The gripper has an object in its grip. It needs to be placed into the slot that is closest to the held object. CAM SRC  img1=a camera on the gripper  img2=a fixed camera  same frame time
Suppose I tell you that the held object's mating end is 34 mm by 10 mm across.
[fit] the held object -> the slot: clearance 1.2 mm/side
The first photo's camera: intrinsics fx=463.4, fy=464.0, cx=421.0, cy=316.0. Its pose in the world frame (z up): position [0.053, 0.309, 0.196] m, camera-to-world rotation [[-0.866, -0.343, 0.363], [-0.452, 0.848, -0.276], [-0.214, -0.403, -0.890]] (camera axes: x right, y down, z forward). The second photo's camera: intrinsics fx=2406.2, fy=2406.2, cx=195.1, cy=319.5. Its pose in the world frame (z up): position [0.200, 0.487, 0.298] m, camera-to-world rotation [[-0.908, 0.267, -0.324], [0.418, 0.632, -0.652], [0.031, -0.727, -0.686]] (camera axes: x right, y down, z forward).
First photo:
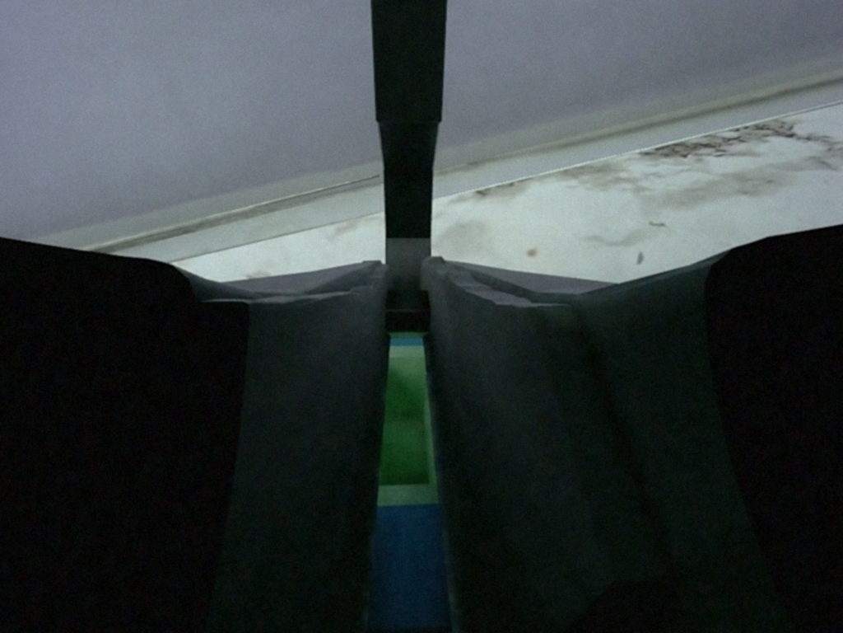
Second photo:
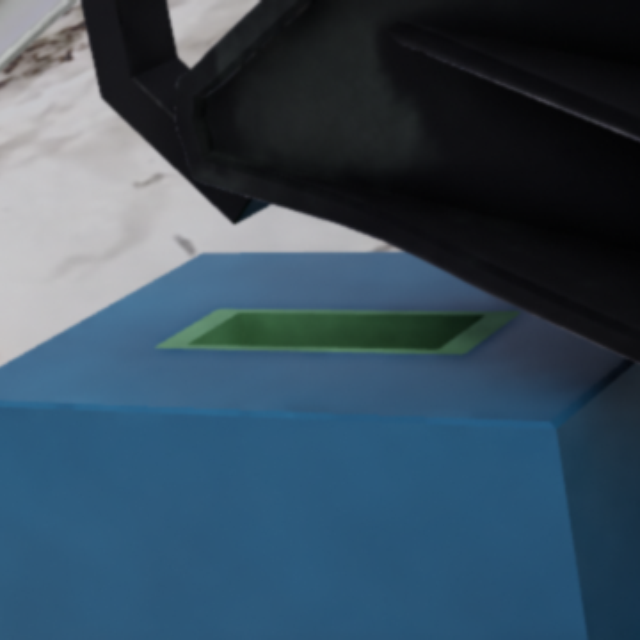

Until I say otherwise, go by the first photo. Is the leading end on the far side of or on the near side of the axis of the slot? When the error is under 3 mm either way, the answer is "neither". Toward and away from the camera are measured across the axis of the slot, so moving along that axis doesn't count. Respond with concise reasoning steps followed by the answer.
The first photo: leading end at (408, 338), slot at (405, 412)
The second photo: leading end at (255, 212), slot at (333, 330)
Let g be the gap along the axis, d the offset away from the first photo's camera, and s the offset to the right in the first photo
s ≈ 0.1 mm
In the first photo it looks 16.5 mm out along the axis: 0.63 g + 0.78 d = 16.5
In the second photo it looks 16.2 mm out along the axis: 0.96 g + 0.17 d + 0.23 s = 16.2
Solving: g = 15.3 mm, d = 8.8 mm
=> Far side
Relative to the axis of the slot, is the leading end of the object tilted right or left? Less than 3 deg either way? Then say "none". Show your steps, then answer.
Leading end at (408, 338)
50 mm back along its center line: (408, 101)
If it were straight, that would be at (414, 101)
The difference has a component of 6.0 px left
At about 6.37 px/mm, that's 6.0 / 6.37 = 0.9 mm
Its rear end leans asin(0.9 / 50) = 1° that way, so its leading end points right
=> none
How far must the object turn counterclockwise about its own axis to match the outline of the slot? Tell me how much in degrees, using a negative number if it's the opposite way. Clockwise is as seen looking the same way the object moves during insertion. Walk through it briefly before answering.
Across its leading end, its midline runs from (386, 338) to (430, 338)
Matched to the slot, that would run from (386, 338) to (430, 337)
So it's rolled about 2° clockwise
=> 2
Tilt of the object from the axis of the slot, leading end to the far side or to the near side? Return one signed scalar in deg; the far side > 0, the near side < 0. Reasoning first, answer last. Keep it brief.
If it were straight, the object would be seen about 48° from end-on
It's seen about 48° from end-on
Its rear end leans 48 - 48 = 0°
=> 0
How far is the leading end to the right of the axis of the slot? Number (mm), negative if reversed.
0.1
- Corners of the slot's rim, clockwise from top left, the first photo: (379, 357), (426, 356), (440, 483), (378, 485)
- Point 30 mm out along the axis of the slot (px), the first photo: (408, 312)
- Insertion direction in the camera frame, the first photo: [-0.04, 0.77, 0.64]
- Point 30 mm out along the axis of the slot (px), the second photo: (292, 96)
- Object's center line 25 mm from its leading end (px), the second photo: (217, 17)
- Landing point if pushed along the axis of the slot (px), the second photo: (276, 327)
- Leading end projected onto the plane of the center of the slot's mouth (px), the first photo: (407, 384)
